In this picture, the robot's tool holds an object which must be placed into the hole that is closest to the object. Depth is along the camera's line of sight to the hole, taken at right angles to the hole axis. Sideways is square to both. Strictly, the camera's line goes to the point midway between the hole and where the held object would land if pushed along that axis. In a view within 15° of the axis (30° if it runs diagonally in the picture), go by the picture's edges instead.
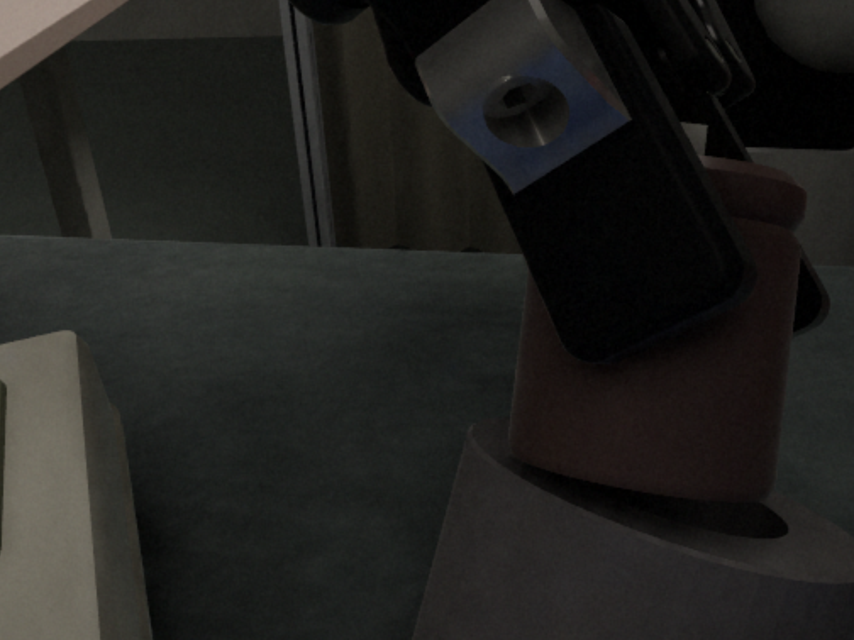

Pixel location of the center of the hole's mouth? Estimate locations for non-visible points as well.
(657, 483)
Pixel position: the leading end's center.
(634, 471)
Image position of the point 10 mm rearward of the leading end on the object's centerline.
(643, 395)
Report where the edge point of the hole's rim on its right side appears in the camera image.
(788, 527)
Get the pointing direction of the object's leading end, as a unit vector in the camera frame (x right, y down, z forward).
[-0.12, 0.99, -0.04]
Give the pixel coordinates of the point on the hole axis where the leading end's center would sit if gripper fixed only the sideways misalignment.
(664, 460)
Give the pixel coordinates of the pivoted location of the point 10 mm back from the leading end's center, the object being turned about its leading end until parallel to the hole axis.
(655, 398)
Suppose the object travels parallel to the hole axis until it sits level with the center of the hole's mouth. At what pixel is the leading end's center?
(627, 497)
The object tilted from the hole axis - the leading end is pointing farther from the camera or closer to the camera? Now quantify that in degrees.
5° closer
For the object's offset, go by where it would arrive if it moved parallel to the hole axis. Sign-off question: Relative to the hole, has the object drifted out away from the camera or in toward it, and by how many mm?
In toward the camera, 13.3 mm
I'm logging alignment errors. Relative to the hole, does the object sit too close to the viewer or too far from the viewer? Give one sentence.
It sits too close to the viewer.
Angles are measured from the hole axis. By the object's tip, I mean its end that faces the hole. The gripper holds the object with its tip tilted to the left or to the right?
The tip is tilted to the right.
